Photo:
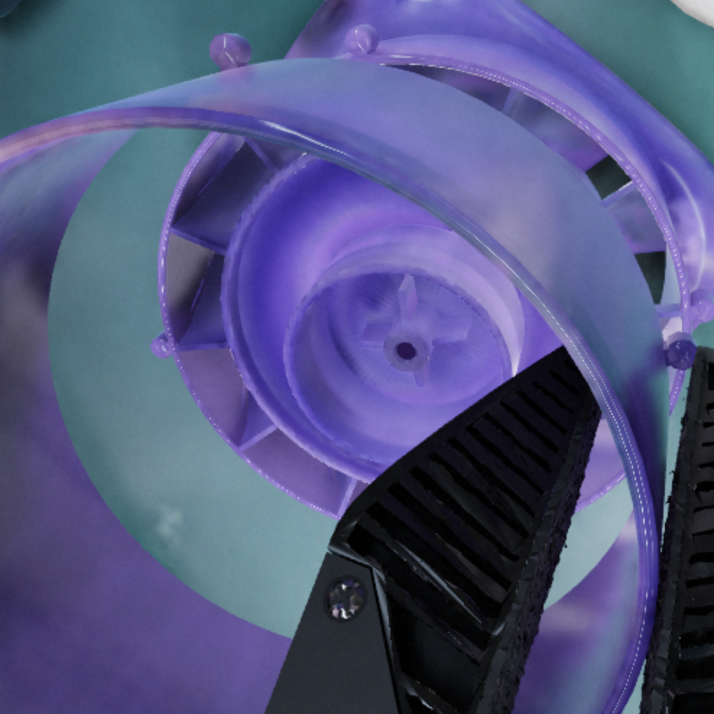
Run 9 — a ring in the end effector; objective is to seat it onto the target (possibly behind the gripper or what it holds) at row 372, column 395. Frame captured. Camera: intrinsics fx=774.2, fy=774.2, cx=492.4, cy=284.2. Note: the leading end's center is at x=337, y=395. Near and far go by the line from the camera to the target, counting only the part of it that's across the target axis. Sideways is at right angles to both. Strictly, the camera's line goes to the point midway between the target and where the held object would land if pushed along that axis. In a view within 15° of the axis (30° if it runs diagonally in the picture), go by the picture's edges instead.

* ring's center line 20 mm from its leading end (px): x=299, y=445
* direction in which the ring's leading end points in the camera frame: [0.14, -0.29, 0.95]
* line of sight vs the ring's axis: 32 degrees
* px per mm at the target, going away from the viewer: 4.0
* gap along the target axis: 15 mm
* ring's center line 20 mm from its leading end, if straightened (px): x=301, y=457
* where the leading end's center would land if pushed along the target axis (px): x=359, y=358
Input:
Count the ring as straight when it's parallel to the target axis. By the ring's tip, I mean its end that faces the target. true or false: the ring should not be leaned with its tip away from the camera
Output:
true
